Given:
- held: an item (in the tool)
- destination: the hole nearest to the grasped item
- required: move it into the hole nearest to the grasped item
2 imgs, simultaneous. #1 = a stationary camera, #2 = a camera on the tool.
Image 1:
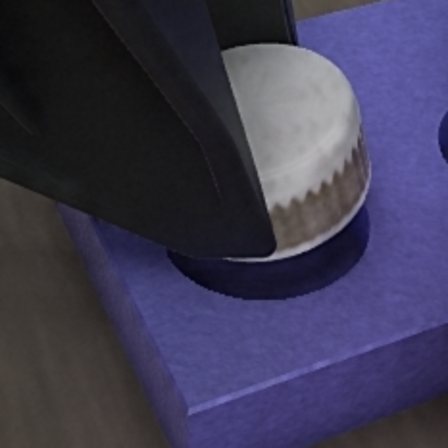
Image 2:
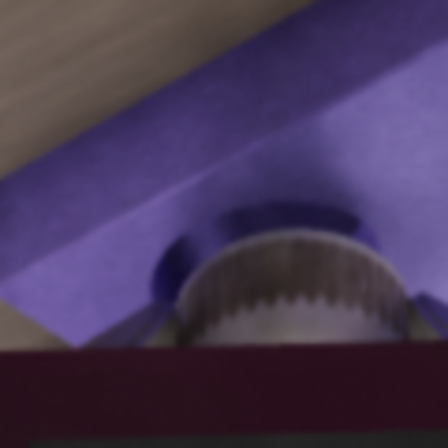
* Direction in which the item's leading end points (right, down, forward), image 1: [0.11, 0.71, 0.70]
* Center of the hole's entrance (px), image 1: [265, 223]

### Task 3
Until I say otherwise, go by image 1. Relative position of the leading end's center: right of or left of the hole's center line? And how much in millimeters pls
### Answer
Right, 0.4 mm
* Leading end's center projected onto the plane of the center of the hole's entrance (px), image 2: [286, 273]
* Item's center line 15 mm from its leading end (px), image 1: [249, 109]
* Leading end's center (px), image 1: [268, 182]
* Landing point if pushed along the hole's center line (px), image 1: [268, 212]
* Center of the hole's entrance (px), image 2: [267, 276]
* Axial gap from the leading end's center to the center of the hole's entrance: 5.9 mm
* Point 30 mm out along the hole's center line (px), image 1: [266, 59]

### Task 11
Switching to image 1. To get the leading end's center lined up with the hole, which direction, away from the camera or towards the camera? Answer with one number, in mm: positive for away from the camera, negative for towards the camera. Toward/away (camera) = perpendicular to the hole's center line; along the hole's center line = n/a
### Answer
-2.5

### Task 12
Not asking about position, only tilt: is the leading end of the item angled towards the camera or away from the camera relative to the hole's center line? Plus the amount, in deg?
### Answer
Away, 5.0 degrees

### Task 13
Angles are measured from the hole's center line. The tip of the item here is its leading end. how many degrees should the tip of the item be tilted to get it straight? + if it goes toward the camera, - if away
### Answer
+5.0°
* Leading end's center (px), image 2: [292, 316]

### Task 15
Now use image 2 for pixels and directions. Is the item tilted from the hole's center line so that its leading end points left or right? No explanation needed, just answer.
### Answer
Right

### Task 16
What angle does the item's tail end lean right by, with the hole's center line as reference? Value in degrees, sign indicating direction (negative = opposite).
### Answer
-5.6
